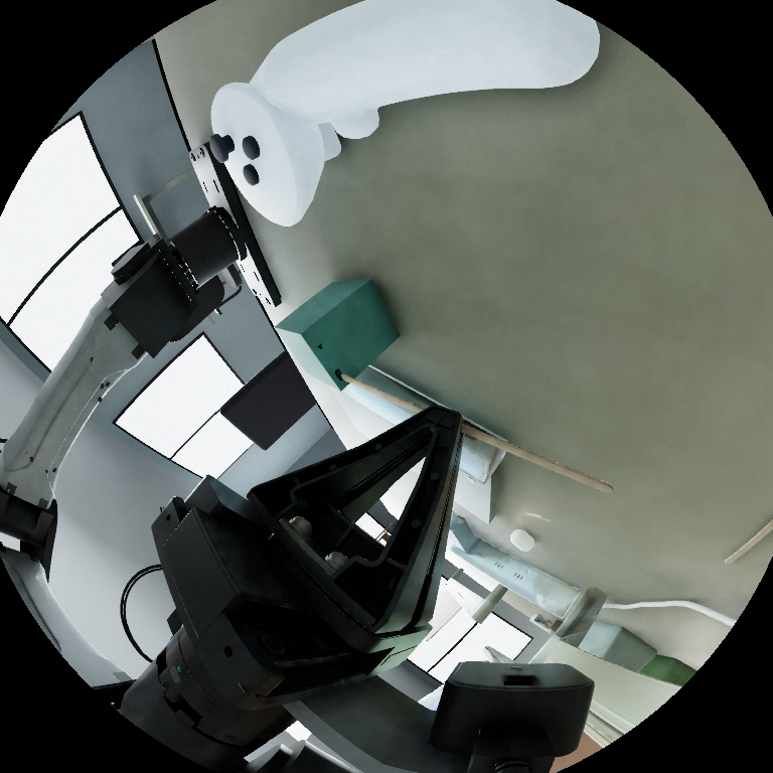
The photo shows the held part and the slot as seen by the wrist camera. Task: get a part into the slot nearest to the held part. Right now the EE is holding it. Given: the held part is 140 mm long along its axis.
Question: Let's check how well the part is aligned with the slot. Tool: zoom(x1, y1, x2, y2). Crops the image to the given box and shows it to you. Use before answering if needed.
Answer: zoom(310, 300, 420, 410)
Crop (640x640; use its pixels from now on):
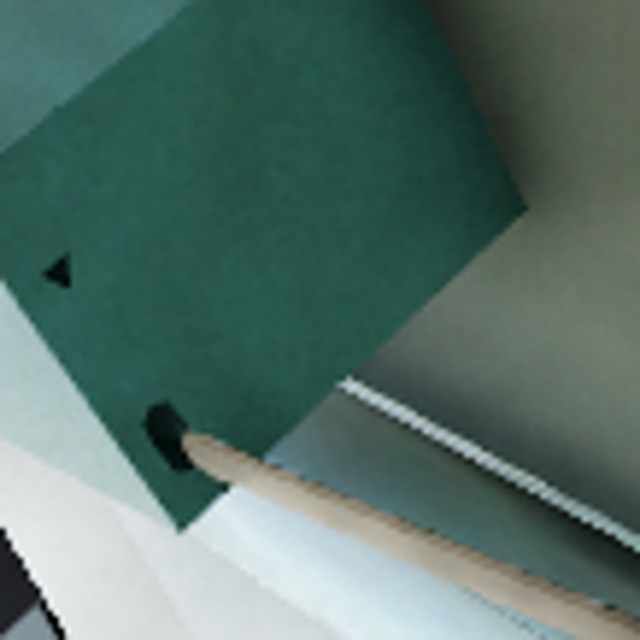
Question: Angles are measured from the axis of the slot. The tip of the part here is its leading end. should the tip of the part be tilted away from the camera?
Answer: yes
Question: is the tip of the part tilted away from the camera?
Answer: no
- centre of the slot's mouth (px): (172, 437)
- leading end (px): (188, 446)
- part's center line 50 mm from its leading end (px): (584, 616)
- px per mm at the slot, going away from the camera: 8.6
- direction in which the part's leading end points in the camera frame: [-0.71, -0.28, 0.65]
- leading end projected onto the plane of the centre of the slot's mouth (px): (172, 439)
